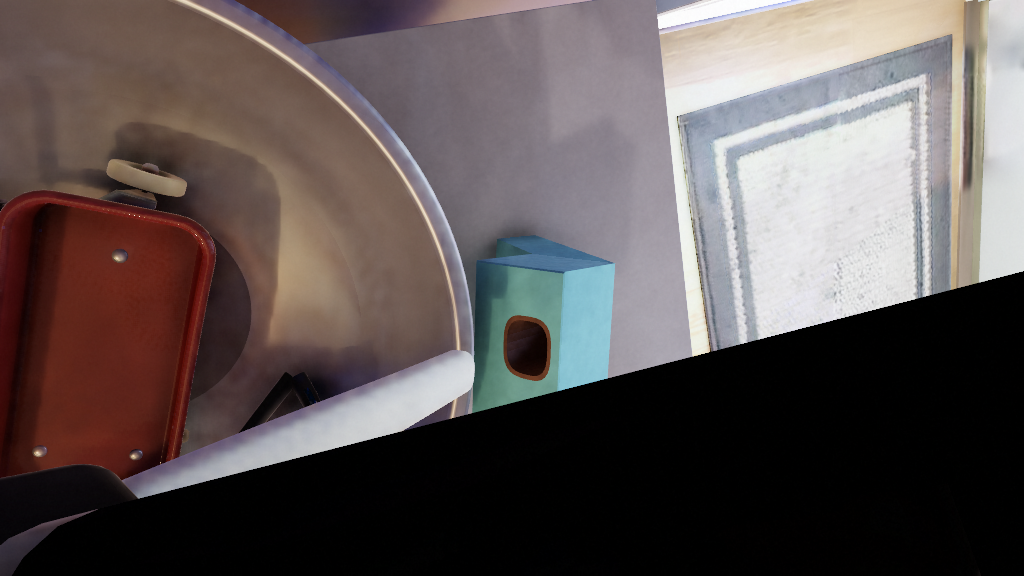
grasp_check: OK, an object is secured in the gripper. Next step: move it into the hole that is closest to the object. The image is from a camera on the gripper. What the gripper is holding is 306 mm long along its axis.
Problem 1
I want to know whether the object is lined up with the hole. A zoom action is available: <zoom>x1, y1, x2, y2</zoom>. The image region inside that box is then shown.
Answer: <zoom>330, 200, 600, 470</zoom>
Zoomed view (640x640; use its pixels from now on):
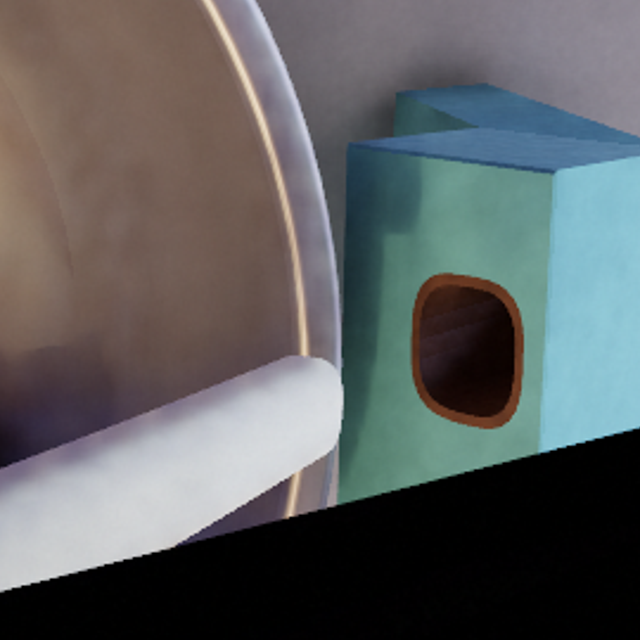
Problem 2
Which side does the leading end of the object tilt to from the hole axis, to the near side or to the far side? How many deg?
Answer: 17° to the far side
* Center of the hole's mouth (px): (466, 350)
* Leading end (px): (309, 403)
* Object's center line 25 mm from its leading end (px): (201, 453)
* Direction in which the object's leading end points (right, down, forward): [0.33, -0.06, 0.94]
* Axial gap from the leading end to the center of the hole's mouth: 30.5 mm
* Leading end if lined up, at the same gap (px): (309, 402)
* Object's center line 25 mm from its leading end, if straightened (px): (140, 460)
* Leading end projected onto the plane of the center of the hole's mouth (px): (465, 351)
